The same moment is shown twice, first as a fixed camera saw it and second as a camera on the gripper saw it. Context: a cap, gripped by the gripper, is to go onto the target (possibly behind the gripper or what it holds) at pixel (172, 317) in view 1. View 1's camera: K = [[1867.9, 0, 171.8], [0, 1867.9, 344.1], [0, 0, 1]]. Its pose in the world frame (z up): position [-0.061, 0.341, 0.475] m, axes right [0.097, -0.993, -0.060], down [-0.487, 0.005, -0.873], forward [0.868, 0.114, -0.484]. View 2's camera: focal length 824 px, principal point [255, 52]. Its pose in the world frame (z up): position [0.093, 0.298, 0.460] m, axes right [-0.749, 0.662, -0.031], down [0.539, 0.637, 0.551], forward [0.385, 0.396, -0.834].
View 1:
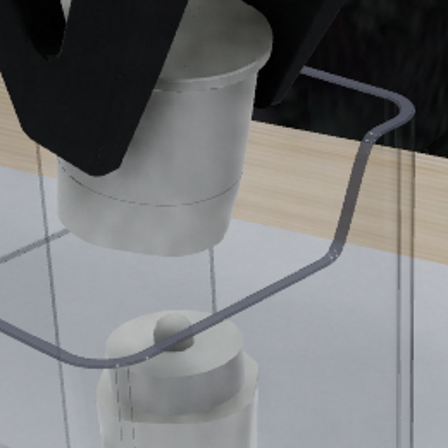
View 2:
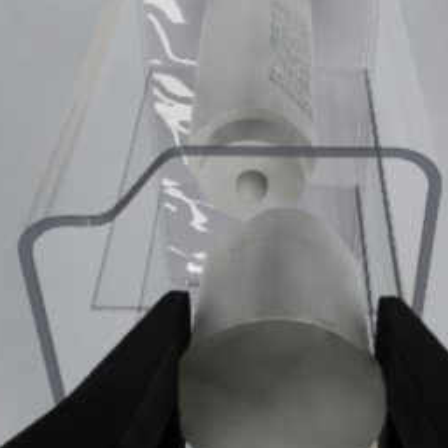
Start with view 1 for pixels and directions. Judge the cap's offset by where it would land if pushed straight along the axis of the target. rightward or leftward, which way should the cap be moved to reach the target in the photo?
rightward
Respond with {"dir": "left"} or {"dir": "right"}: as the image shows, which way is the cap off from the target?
{"dir": "left"}
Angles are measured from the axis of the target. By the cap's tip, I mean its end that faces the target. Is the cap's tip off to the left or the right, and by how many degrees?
The left, 8°
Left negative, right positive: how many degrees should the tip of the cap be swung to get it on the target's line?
8°
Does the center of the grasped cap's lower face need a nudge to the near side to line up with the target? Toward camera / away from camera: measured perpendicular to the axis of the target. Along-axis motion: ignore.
No
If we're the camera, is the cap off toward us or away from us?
toward us
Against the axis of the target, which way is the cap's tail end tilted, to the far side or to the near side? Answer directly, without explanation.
Near side
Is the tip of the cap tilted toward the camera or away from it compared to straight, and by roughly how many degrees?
Away from the camera, 9°
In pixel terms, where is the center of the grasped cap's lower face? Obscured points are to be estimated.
[146, 204]
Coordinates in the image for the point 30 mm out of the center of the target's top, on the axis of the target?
[158, 113]
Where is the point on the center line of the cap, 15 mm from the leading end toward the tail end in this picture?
[155, 104]
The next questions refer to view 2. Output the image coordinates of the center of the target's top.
[250, 196]
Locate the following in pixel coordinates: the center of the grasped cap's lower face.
[280, 275]
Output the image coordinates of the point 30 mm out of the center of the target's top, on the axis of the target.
[243, 341]
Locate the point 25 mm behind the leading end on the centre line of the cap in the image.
[278, 399]
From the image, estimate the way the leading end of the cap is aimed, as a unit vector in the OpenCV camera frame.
[0.04, -0.36, 0.93]
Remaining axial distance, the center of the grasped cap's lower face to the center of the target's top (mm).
19.6 mm
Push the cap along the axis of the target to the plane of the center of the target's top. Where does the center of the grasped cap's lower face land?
[281, 187]
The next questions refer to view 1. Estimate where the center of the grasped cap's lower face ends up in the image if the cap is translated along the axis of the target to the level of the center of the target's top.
[155, 337]
